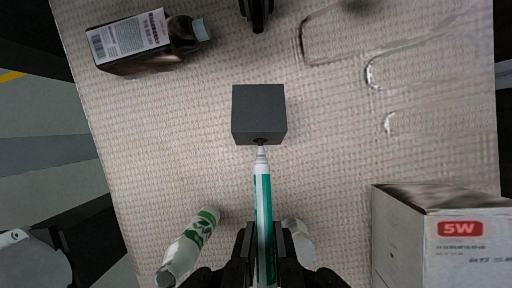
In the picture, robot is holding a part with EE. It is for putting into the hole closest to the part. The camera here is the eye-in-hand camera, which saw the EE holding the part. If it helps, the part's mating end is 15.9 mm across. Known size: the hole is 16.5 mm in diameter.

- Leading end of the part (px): [260, 138]
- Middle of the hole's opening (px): [260, 140]
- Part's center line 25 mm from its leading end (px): [261, 163]
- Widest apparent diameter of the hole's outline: 15 px
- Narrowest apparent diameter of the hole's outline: 5 px
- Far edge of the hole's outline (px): [260, 143]
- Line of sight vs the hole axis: 71°
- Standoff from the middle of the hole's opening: 1.8 mm
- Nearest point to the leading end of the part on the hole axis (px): [260, 142]
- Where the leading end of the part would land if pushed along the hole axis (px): [260, 137]
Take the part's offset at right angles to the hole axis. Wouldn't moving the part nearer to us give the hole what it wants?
No
